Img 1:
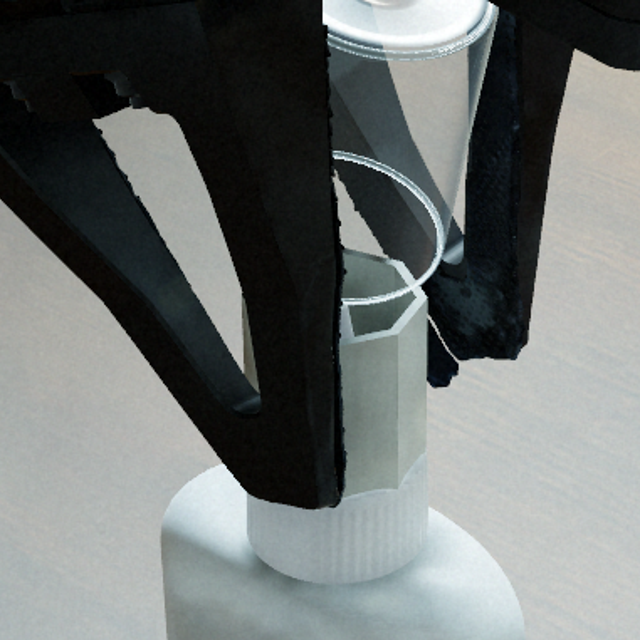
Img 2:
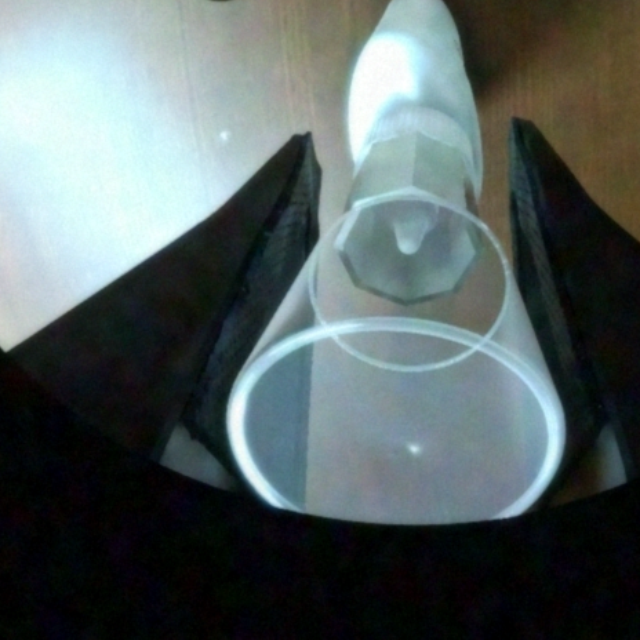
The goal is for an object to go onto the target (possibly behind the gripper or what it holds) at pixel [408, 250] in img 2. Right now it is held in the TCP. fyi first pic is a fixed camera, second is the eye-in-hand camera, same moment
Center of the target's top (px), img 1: (334, 295)
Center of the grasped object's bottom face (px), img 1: (332, 227)
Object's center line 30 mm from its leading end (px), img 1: (367, 54)
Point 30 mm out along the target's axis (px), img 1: (331, 106)
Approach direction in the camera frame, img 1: [0.01, 0.82, 0.58]
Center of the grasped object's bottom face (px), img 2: (409, 287)
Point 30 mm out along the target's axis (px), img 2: (399, 369)
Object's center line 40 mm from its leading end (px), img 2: (394, 444)
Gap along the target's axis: 12 mm
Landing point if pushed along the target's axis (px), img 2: (412, 248)
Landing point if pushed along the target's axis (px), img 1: (333, 298)

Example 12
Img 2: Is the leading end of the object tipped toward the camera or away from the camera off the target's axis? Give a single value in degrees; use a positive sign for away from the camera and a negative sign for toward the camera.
+14

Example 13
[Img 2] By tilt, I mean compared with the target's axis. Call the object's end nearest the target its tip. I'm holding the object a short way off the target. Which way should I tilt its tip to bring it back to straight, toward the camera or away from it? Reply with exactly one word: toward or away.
toward
